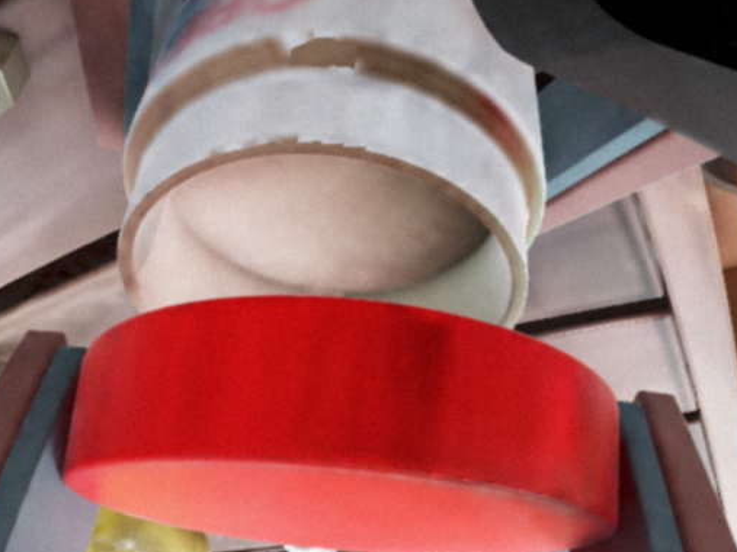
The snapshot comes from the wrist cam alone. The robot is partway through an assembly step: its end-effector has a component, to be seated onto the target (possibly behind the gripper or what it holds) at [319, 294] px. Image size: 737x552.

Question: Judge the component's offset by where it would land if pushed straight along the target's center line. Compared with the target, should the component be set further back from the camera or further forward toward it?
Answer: Further back
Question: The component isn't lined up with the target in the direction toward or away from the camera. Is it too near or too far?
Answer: Too near
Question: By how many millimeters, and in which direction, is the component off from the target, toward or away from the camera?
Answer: 6 mm toward the camera
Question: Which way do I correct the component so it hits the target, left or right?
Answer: left
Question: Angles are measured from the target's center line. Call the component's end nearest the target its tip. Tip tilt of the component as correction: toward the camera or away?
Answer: As correction, the tip should be tilted 11° away from the camera.
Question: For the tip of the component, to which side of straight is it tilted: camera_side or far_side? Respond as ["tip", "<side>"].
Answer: ["tip", "camera_side"]
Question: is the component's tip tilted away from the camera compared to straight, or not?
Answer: no
